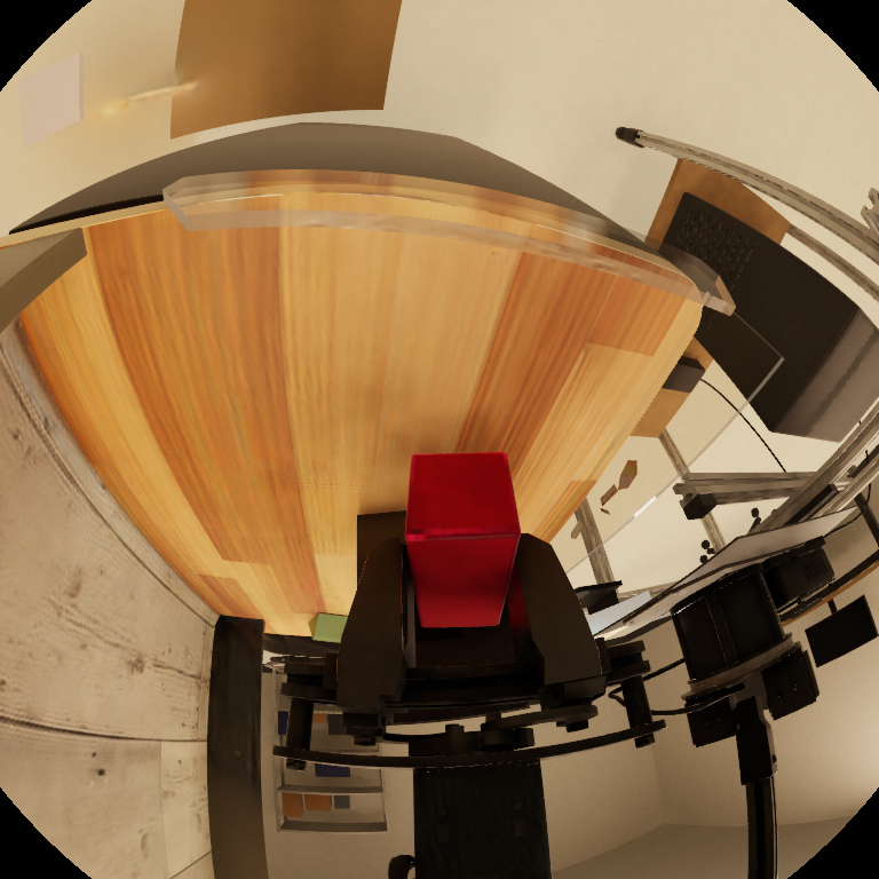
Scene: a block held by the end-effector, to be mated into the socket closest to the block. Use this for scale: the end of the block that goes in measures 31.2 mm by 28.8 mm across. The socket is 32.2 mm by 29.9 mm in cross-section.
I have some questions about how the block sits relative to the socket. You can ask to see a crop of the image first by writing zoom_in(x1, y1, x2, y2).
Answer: zoom_in(340, 460, 590, 710)
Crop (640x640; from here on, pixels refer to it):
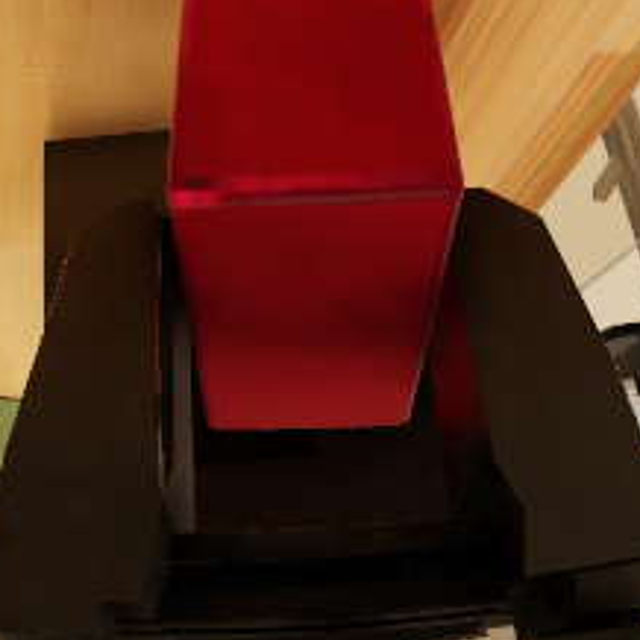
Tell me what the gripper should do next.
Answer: Swing the block's tail end 8° toward the viewer, pivoting on its leading end. Turn it 6° anticlockwise, as seen from its tail end. Shift the block 0.0147 m to the left and 0.0012 m toward the viewer. Then slide it straight in.
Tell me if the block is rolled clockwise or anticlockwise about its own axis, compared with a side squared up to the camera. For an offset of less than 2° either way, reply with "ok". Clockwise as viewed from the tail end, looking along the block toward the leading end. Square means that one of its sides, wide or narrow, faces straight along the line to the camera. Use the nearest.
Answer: anticlockwise
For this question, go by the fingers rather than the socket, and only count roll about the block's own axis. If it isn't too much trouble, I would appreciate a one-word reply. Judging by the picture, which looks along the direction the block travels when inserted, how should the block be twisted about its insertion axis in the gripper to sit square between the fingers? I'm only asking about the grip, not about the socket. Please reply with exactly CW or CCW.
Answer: CCW
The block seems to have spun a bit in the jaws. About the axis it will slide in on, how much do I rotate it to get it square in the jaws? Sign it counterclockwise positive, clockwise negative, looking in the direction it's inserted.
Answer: 2°
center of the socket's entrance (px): [211, 366]
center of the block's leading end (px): [305, 339]
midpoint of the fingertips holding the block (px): [306, 245]
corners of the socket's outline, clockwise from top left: [112, 281], [294, 263], [321, 453], [122, 472]
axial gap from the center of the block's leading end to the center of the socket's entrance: 0.0051 m
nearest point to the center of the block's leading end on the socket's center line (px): [209, 356]
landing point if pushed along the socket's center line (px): [305, 349]
